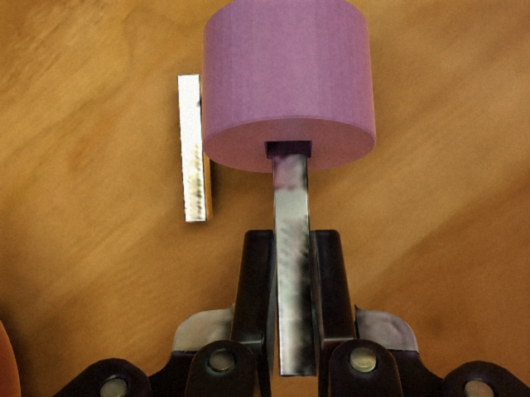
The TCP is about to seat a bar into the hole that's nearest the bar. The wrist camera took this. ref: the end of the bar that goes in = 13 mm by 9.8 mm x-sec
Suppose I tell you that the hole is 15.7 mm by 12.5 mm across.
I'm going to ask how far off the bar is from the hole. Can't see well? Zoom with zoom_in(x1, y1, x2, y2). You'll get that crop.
zoom_in(170, 110, 440, 380)
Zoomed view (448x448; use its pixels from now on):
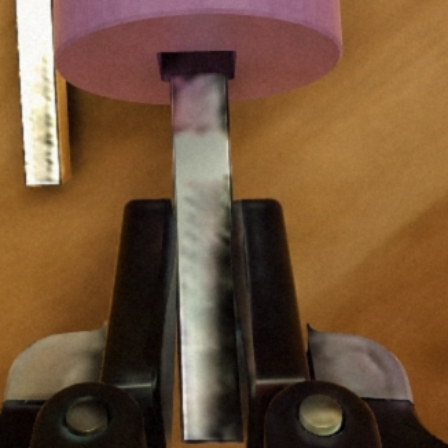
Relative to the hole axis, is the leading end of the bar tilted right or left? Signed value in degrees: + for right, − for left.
1
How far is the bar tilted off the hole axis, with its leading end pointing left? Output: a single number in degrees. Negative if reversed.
-1
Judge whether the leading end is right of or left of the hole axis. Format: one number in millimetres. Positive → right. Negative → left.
0.3
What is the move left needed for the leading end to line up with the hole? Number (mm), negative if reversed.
0.3
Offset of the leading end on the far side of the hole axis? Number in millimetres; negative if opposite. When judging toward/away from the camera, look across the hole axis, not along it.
5.9
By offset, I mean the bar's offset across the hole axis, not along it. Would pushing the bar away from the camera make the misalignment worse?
Yes
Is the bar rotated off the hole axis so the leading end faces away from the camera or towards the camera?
Away
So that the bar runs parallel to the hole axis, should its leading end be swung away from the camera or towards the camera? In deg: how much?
2° towards
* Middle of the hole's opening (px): (197, 66)
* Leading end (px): (199, 85)
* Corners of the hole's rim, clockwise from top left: (155, 52), (236, 49), (234, 79), (161, 82)
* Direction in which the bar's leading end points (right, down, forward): [0.00, -0.97, 0.26]
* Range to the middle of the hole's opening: 13.9 cm
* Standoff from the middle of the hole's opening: 1.3 mm
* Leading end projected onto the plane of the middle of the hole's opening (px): (199, 77)
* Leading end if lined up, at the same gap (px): (197, 74)
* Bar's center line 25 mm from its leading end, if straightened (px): (204, 232)
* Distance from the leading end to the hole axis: 5.9 mm
